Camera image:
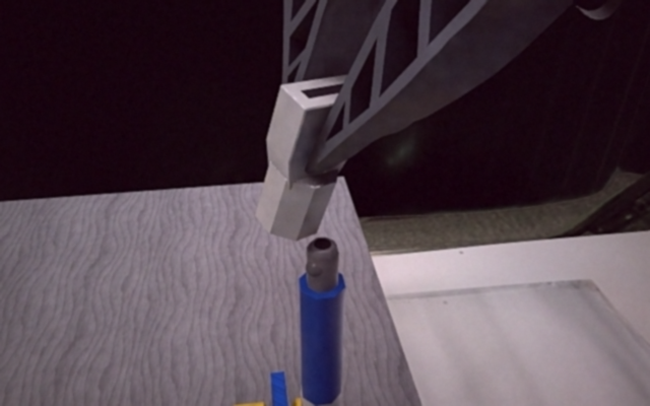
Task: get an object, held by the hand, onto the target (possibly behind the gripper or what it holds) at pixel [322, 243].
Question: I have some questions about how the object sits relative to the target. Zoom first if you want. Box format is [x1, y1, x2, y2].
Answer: [180, 100, 360, 280]
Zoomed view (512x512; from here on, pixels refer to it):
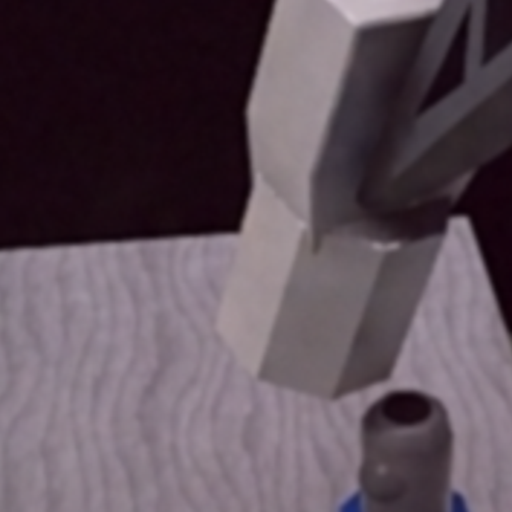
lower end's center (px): (307, 331)
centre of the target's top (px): (407, 408)
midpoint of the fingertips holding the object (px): (339, 167)
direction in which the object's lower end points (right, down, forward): [-0.28, 0.72, 0.64]
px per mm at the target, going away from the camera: 7.1
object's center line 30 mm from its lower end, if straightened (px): (298, 23)
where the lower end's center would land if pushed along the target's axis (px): (309, 380)
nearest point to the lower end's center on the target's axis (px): (407, 359)
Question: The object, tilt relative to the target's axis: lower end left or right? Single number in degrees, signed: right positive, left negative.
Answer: -15
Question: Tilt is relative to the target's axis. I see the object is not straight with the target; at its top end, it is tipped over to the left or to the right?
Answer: It is tipped to the right.
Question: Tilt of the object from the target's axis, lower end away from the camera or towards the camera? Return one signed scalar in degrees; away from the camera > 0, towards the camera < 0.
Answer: 7
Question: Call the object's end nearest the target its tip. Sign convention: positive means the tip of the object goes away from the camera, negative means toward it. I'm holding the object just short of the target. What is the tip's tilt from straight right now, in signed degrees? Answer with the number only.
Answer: 7
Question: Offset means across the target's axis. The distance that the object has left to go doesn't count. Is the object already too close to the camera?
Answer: No
